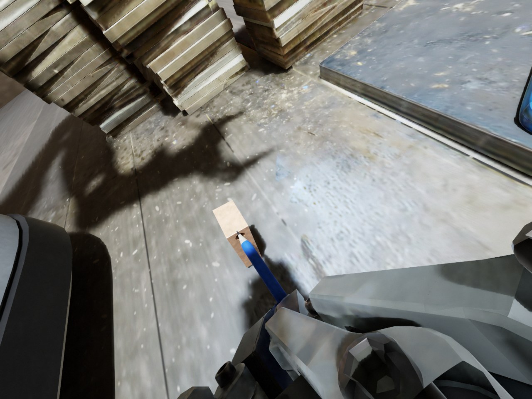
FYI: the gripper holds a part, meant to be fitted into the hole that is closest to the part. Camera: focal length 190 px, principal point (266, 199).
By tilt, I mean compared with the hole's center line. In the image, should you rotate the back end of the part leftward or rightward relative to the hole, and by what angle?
Leftward, 4°
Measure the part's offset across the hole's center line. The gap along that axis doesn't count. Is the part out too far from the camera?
No
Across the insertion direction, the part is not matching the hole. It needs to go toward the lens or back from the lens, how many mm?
Back from the lens, 9.7 mm.
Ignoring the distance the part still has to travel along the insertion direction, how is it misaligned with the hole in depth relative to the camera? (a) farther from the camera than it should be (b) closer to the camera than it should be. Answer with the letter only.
b
